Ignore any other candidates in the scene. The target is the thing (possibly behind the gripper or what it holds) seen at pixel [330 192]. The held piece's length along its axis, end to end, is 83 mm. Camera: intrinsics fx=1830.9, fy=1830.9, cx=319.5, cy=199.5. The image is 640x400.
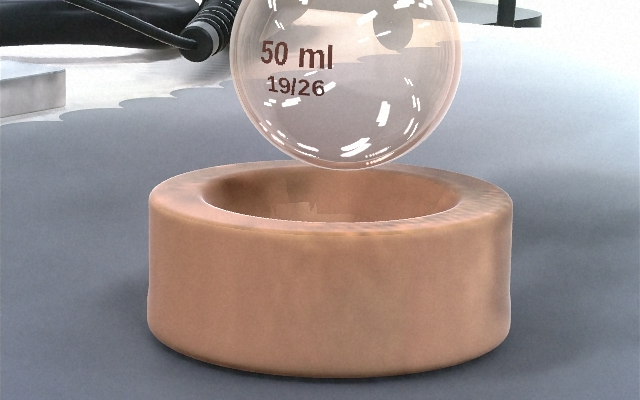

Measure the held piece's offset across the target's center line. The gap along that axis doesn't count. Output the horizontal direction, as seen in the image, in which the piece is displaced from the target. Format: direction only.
right
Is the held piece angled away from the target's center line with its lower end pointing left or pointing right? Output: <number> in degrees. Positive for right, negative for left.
+1
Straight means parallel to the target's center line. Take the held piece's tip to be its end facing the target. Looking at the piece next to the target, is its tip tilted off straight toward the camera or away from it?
Its tip is tilted off away from the camera.
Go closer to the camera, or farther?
Closer.
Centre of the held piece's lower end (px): (345, 167)
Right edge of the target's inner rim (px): (461, 194)
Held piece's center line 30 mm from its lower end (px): (346, 32)
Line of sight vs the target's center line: 78°
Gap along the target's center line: 4.5 mm
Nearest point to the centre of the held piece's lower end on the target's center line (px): (331, 172)
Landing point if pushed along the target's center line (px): (344, 187)
